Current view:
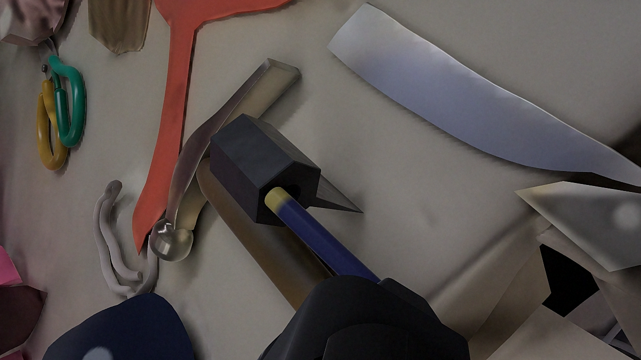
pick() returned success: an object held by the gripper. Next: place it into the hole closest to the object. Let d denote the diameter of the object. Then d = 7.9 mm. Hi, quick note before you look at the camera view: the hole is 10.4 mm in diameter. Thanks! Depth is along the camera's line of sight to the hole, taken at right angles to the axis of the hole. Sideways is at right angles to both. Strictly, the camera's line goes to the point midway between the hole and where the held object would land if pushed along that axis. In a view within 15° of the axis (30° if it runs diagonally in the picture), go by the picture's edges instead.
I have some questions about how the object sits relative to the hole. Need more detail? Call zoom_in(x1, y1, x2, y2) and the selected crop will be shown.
zoom_in(200, 140, 330, 270)
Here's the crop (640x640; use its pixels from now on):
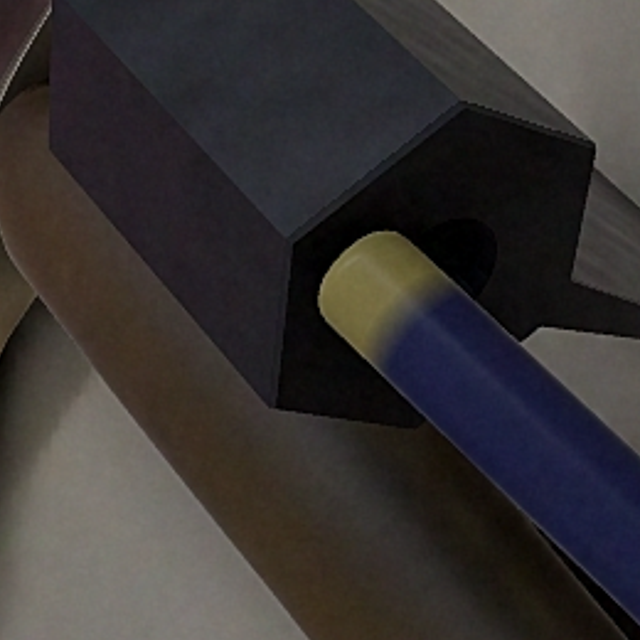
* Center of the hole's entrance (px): (438, 277)
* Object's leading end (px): (354, 267)
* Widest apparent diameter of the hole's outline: 143 px
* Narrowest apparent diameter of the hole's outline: 86 px
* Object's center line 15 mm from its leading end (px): (502, 408)
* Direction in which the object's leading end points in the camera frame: [-0.70, -0.62, 0.37]
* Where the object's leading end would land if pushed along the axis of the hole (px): (341, 254)
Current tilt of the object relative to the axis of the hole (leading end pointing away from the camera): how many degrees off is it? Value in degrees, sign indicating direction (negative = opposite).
-14
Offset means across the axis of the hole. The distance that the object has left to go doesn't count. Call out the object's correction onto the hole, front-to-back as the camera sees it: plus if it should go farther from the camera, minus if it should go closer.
+9.7 mm
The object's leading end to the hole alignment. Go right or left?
Right
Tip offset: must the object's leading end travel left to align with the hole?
No
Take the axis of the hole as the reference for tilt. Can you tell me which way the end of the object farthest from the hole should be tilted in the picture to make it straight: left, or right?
Left
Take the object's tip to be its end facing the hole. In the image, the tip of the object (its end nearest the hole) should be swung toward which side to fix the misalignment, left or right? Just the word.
right
